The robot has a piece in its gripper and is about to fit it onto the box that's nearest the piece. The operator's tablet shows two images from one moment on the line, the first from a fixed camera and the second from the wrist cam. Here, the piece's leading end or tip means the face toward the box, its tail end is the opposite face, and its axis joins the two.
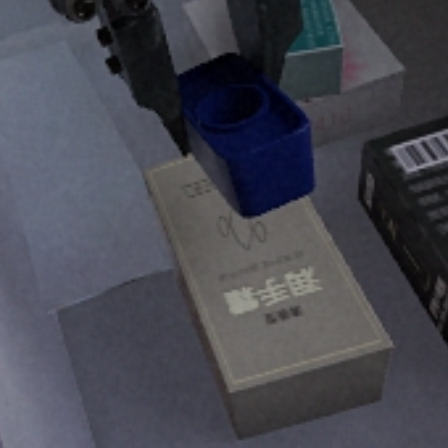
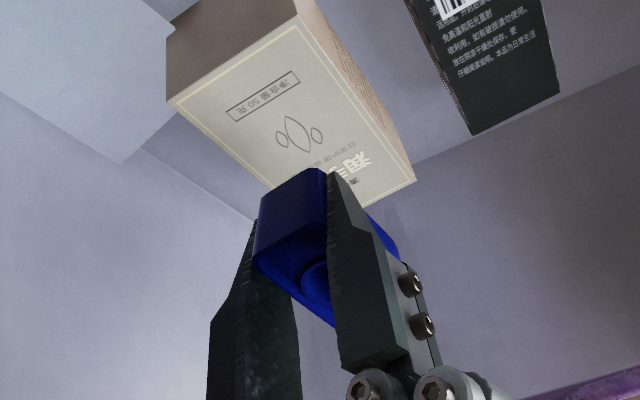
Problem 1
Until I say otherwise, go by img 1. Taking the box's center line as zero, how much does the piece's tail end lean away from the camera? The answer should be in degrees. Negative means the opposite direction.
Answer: 11
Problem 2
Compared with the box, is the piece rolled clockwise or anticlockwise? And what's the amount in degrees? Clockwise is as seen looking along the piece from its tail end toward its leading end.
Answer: 6° anticlockwise
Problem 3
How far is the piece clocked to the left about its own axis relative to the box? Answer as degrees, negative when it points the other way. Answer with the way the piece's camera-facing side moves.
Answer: -6
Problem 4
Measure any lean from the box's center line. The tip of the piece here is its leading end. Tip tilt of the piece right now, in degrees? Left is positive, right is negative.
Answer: -6°
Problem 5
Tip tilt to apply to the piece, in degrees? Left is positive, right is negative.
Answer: +6°
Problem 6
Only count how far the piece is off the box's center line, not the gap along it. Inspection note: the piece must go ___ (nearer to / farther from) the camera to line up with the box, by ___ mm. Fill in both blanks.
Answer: Nearer to, 4 mm
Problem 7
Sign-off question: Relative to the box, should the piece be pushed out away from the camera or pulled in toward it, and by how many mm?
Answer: In toward the camera, 4 mm
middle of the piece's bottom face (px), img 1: (245, 165)
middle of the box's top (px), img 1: (250, 244)
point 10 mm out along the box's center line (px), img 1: (248, 228)
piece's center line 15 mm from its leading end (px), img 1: (236, 127)
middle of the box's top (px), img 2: (310, 147)
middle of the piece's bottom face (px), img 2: (331, 223)
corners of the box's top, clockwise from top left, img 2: (166, 102), (300, 14), (417, 181), (316, 231)
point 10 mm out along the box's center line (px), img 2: (315, 167)
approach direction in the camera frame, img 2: [-0.19, -0.76, 0.62]
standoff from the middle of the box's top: 38 mm
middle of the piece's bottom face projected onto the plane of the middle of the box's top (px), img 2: (310, 139)
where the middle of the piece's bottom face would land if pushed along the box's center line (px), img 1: (252, 233)
